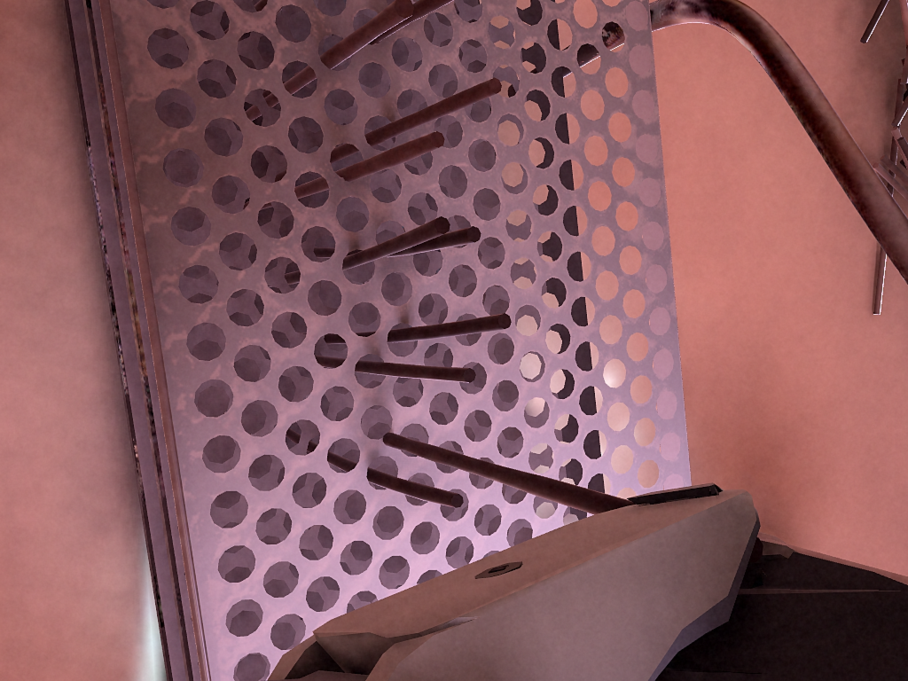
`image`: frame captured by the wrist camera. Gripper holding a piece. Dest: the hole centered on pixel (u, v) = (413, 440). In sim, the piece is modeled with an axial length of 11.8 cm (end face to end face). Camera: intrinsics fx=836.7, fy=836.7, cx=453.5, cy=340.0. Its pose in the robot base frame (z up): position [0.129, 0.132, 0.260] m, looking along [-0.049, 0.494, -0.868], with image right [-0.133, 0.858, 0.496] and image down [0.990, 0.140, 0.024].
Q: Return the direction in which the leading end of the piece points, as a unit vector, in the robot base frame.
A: [0.02, 0.12, -0.99]

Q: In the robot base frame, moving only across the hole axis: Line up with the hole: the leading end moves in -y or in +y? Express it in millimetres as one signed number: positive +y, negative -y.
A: 7

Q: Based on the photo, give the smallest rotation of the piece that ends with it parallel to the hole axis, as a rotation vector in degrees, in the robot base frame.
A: [-7, 1, 0]

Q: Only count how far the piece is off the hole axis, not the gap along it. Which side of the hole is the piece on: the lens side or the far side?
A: the lens side

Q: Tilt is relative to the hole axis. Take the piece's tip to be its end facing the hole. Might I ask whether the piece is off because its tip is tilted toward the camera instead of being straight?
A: No

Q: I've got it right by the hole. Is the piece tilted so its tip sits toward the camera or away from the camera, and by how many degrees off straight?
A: Tip away from the camera, 7.1°

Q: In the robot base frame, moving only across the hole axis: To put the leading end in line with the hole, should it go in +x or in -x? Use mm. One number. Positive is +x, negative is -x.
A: 0

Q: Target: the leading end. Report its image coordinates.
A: [389, 439]

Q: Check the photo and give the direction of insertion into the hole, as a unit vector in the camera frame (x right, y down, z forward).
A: [-0.50, -0.02, 0.87]

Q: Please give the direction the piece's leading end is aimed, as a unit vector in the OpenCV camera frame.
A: [-0.39, 0.01, 0.92]

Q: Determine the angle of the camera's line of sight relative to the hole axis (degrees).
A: 28.1°

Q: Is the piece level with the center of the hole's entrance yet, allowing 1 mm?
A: Yes

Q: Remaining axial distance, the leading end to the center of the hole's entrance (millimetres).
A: 0 mm

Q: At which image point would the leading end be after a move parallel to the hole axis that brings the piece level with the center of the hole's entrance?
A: [388, 439]

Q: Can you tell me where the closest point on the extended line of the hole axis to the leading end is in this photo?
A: [414, 440]
